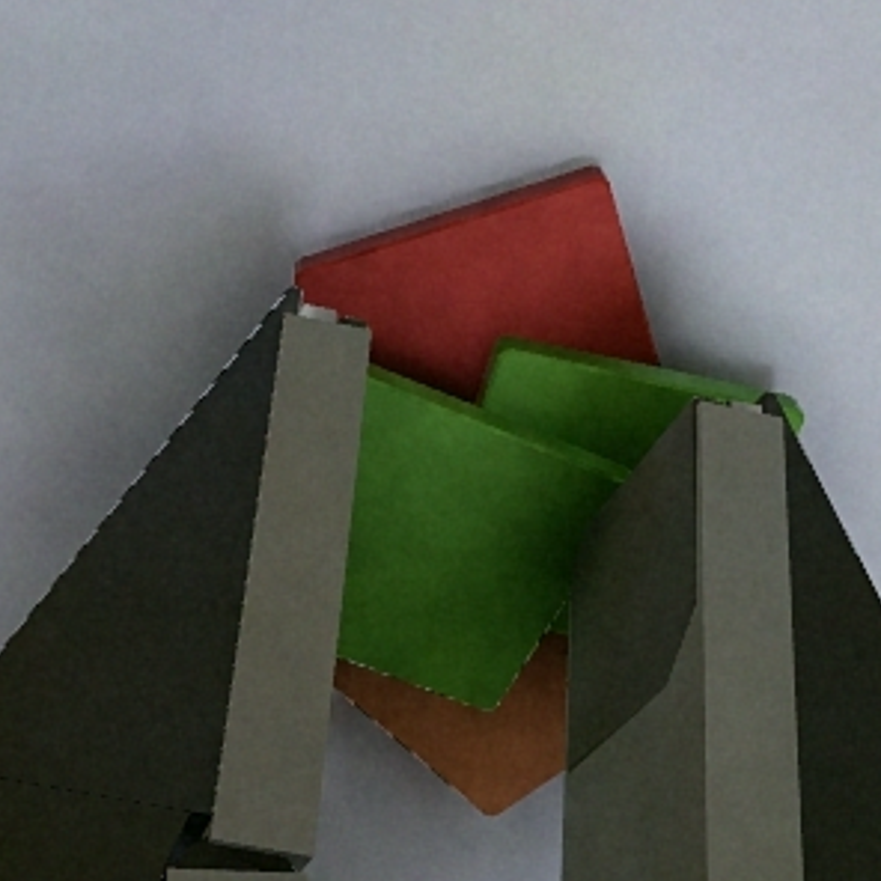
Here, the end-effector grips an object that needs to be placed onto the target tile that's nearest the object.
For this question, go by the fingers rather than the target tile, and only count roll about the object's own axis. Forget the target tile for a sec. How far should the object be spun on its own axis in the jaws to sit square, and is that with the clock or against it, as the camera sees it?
11 degrees against the clock

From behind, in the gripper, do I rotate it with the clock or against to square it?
against

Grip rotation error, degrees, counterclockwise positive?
-11°

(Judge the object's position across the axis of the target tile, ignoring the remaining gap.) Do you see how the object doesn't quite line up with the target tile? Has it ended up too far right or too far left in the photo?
It's ended up too far left.

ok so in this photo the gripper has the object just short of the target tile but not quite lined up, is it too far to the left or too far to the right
too far to the left

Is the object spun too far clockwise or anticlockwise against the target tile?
clockwise

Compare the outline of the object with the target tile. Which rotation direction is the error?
Clockwise
